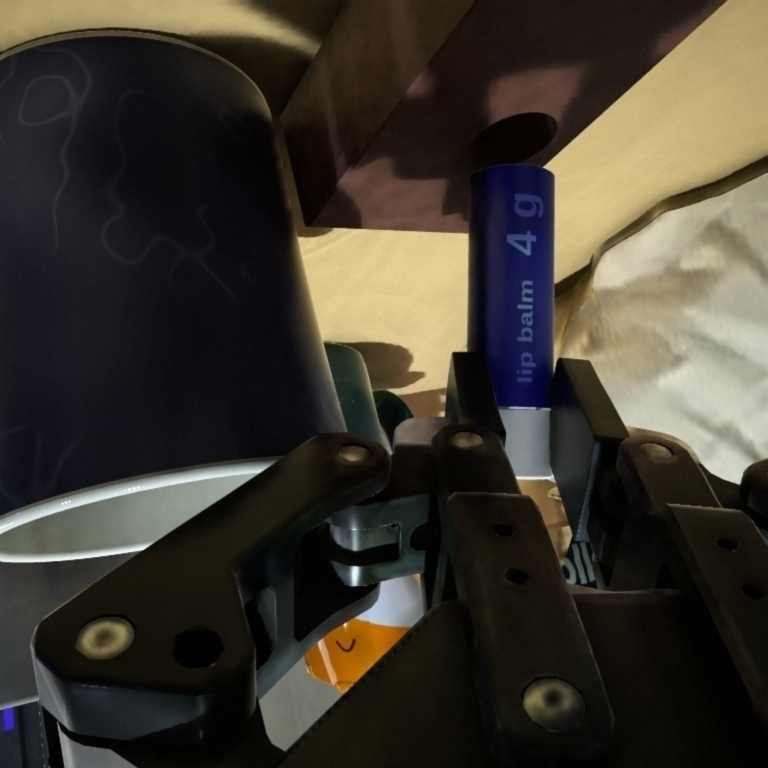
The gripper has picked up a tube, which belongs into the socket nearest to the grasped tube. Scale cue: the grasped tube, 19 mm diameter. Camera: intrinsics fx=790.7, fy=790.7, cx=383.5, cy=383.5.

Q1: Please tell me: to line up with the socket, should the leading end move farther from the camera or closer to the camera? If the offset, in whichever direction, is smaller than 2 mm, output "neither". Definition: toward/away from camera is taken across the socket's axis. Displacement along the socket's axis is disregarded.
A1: Closer
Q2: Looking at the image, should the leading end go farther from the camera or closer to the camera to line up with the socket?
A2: Closer
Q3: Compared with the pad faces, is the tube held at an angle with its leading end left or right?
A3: Left
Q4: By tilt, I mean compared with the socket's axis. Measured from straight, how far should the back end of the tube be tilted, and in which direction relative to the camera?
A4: 7°, toward the camera
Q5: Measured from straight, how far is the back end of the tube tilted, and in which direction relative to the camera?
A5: 7°, away from the camera
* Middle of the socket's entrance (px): [512, 141]
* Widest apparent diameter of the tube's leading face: 86 px
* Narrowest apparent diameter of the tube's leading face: 28 px
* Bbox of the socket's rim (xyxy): [467, 112, 557, 167]
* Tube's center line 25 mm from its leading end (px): [510, 287]
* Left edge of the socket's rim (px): [468, 157]
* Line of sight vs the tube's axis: 71°
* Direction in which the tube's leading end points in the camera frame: [0.02, -1.00, 0.07]
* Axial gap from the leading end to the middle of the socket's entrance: 5.0 mm
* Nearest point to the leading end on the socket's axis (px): [518, 161]
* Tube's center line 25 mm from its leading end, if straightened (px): [543, 277]
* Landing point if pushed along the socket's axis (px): [505, 158]
